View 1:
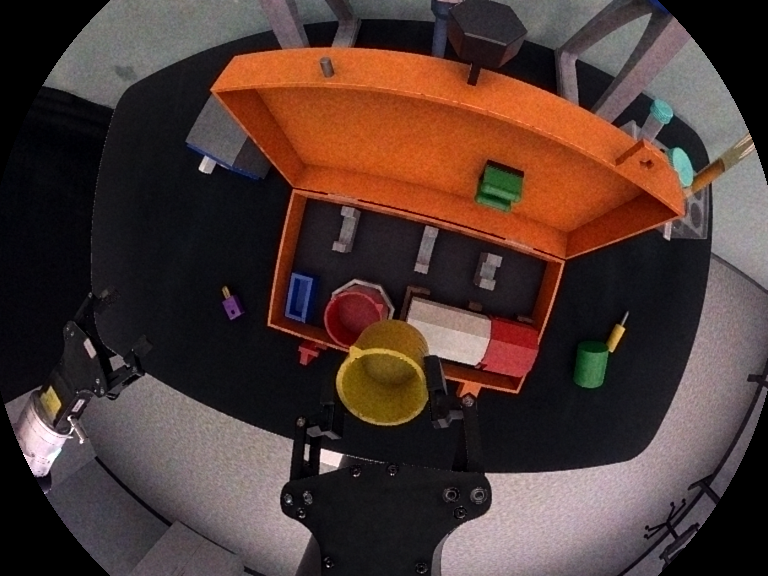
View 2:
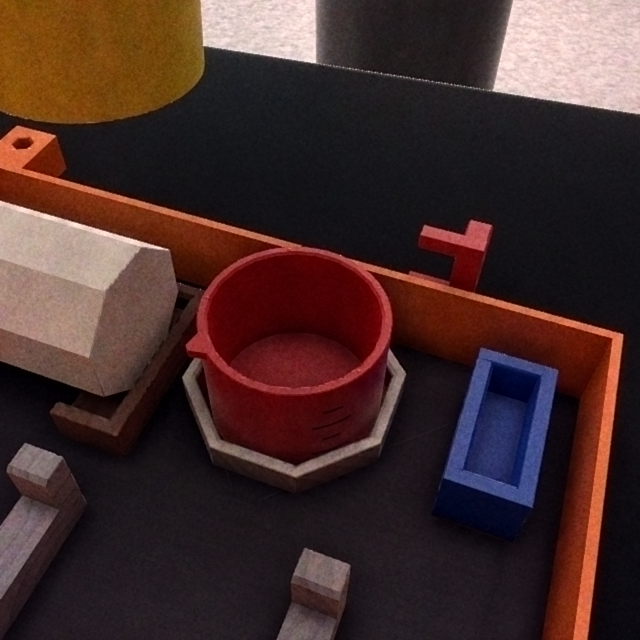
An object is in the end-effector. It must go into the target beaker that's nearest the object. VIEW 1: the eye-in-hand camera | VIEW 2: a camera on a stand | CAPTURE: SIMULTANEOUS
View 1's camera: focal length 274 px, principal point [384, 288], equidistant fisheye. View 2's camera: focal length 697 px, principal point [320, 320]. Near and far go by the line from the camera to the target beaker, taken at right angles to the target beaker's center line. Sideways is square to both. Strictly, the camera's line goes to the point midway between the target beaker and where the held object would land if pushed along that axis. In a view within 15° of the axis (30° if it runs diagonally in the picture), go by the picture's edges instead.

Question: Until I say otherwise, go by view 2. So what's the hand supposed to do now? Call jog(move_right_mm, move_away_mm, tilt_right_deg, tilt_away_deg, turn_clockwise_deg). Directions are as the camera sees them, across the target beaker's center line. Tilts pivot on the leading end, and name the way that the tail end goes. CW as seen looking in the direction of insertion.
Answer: jog(41.1, -13.5, -3, -3, 0)
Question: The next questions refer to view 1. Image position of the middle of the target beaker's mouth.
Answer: [352, 321]
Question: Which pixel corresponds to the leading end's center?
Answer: [392, 353]
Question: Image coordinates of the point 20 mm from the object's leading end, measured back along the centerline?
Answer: [387, 368]
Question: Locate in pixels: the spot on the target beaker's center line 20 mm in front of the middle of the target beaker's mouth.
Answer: [347, 327]
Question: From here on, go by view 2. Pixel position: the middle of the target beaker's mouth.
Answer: [295, 313]
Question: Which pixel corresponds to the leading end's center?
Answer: [89, 65]
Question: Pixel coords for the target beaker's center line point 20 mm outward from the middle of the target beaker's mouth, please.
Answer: [294, 264]
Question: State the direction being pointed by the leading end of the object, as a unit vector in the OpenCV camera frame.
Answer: [-0.06, 0.70, 0.72]
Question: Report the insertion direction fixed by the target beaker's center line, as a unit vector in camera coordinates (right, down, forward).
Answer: [-0.02, 0.65, 0.76]
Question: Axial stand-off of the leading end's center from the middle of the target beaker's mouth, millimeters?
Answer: 72.9 mm
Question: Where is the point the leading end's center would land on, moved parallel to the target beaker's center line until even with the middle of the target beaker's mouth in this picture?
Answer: [147, 297]
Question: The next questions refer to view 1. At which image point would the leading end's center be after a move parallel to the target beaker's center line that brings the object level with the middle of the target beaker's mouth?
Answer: [399, 323]
